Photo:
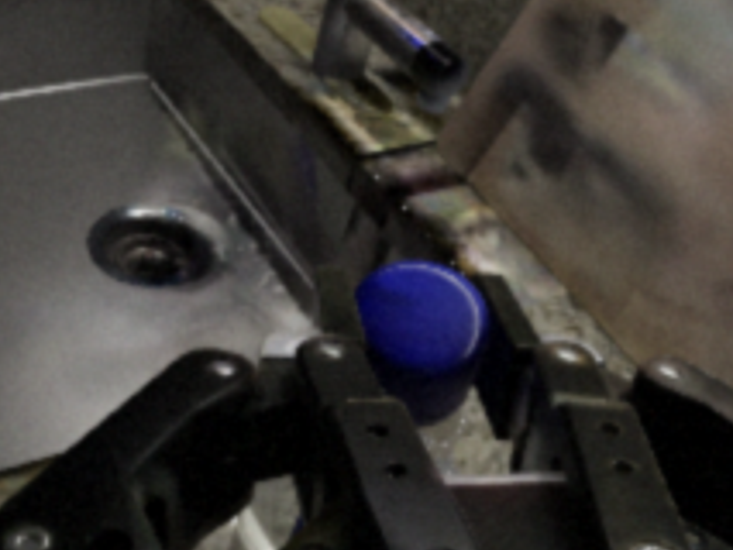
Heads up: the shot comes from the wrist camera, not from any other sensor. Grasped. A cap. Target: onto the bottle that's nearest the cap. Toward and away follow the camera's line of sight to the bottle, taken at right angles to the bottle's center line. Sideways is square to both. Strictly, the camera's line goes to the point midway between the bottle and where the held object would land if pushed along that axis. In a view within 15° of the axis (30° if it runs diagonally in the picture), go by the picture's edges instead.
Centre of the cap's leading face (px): (406, 369)
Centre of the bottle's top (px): (419, 406)
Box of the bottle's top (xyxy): [369, 366, 466, 450]
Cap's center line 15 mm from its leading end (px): (416, 333)
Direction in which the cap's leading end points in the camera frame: [0.00, 0.59, 0.81]
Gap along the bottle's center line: 13 mm
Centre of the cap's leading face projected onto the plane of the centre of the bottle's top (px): (389, 403)

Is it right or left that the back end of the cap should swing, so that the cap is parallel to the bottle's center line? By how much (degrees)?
6° right

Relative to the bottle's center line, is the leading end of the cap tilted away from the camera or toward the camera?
Away
